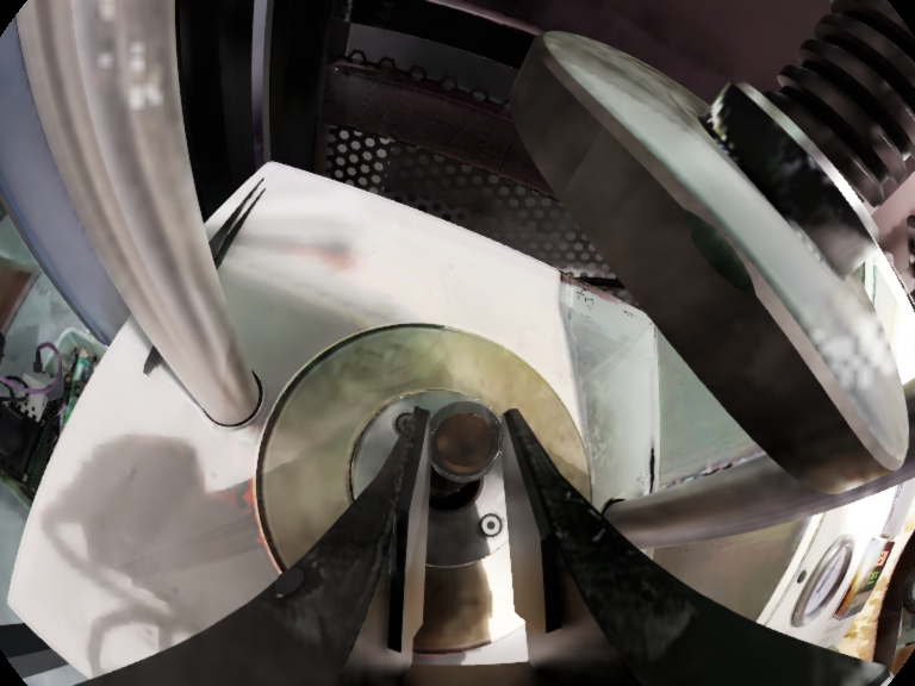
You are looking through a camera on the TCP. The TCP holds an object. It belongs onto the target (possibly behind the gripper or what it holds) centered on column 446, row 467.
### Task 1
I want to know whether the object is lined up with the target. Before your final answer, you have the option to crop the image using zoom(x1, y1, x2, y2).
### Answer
zoom(380, 390, 540, 550)
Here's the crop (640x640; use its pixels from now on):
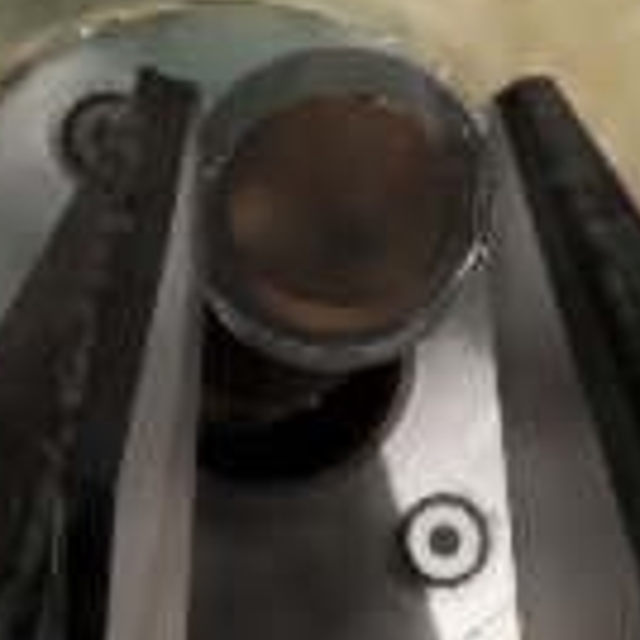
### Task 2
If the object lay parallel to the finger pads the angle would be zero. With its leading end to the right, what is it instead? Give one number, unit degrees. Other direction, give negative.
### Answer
0
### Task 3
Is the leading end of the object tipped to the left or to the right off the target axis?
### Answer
Right
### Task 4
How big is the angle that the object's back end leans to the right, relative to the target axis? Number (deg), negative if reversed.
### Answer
-16
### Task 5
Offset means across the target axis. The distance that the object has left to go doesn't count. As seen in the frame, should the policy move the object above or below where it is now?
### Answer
Below
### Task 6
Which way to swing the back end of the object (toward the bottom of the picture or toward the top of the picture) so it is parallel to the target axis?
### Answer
Up
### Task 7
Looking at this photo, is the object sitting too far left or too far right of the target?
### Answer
It's sitting too far right.
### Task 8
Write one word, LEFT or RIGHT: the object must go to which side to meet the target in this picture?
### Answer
LEFT
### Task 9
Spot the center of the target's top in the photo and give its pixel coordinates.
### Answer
[268, 311]
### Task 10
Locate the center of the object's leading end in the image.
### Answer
[333, 233]
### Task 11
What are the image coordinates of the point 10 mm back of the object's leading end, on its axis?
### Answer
[336, 210]
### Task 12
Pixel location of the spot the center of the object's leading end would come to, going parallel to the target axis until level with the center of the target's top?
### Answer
[315, 247]
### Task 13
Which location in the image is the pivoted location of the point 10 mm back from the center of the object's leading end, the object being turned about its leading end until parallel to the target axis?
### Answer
[371, 203]
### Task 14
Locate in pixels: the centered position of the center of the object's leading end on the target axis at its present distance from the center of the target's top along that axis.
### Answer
[285, 299]
